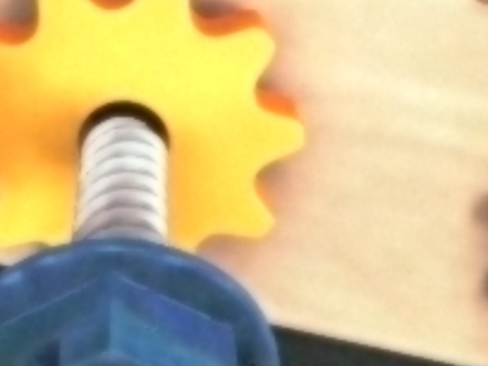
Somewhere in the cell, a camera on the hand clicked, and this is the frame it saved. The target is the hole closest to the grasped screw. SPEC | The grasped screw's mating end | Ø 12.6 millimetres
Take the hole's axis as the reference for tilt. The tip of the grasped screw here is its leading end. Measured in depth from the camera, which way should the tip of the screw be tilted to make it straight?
Away from the camera

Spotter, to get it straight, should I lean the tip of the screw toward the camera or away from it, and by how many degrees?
Away from the camera, 6°

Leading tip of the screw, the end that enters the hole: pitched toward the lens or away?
Toward the lens
